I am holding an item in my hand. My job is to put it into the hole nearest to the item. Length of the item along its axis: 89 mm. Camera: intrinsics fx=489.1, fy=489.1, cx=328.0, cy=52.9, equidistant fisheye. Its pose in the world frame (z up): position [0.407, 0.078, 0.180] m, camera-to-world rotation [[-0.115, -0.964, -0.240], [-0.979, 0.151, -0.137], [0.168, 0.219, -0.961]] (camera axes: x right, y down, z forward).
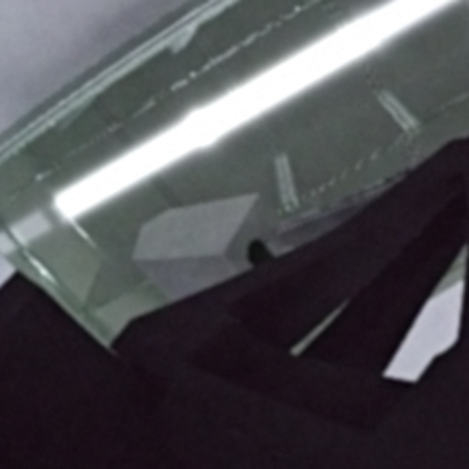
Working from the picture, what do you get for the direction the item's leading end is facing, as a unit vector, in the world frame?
[-0.37, 0.90, -0.22]

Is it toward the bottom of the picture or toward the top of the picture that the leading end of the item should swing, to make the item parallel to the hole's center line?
up

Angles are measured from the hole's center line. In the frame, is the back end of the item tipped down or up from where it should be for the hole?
up

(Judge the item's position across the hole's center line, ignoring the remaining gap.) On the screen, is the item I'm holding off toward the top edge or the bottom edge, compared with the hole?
top

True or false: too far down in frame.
False

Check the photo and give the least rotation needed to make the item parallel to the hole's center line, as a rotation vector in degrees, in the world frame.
[-18, -7, 1]

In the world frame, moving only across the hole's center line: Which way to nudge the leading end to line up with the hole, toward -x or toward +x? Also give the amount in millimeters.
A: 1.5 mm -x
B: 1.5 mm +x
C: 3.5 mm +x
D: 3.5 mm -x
D

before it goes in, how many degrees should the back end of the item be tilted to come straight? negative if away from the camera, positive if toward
+15°

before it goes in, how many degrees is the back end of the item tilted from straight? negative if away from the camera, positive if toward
-15°

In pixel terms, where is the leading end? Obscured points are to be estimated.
[266, 243]

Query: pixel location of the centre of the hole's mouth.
[262, 259]

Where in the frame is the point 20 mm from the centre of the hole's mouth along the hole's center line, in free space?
[326, 251]

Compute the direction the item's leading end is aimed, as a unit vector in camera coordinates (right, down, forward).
[-0.88, 0.45, 0.17]

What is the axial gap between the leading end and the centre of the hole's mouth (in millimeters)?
3.1 mm

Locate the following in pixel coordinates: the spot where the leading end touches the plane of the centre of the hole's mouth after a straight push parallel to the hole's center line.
[257, 244]

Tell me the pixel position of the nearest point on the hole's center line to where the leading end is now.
[271, 258]
